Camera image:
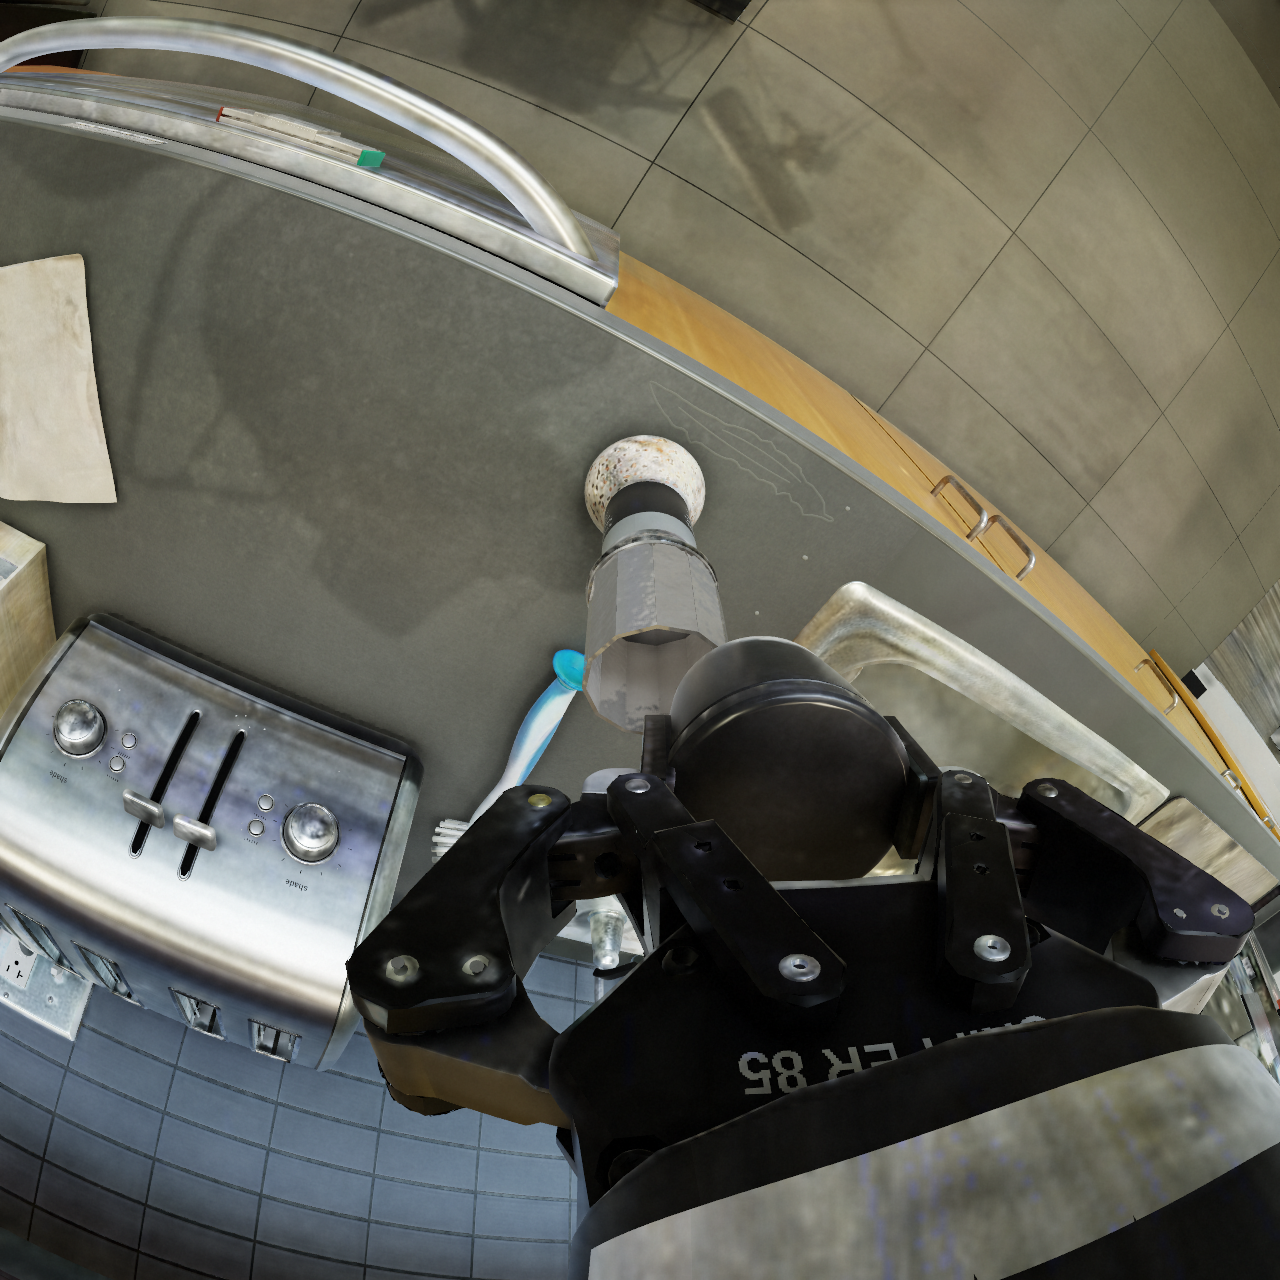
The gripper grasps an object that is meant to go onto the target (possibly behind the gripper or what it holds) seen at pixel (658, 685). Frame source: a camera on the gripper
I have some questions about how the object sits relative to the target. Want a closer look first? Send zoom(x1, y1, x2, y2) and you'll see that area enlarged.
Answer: zoom(440, 450, 990, 1000)
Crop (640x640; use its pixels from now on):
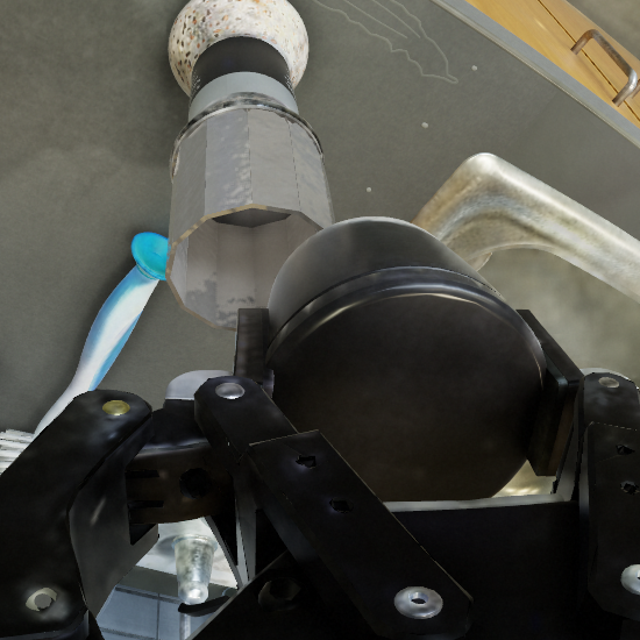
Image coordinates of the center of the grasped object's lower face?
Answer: (368, 310)
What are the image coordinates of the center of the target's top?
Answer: (254, 273)
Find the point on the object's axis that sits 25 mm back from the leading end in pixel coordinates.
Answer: (382, 358)
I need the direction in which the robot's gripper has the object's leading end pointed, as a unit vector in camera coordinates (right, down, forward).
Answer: [0.03, -0.32, 0.95]
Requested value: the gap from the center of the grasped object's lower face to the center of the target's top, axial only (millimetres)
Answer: 22.2
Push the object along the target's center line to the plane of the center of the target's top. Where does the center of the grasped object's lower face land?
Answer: (355, 251)
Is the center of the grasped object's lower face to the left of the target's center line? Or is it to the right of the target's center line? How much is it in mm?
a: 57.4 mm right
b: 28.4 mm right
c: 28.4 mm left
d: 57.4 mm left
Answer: b
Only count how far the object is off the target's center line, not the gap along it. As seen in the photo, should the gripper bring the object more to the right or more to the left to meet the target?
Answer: It should bring it more to the left.
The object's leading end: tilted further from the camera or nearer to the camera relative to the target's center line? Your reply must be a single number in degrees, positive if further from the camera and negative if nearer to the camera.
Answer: 21
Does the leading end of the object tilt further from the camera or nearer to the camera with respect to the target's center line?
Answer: Further
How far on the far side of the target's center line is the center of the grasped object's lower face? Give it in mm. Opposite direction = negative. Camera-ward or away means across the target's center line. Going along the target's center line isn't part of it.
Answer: -3.3
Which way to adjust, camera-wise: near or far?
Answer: Far.
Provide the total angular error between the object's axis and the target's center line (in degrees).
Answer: 21
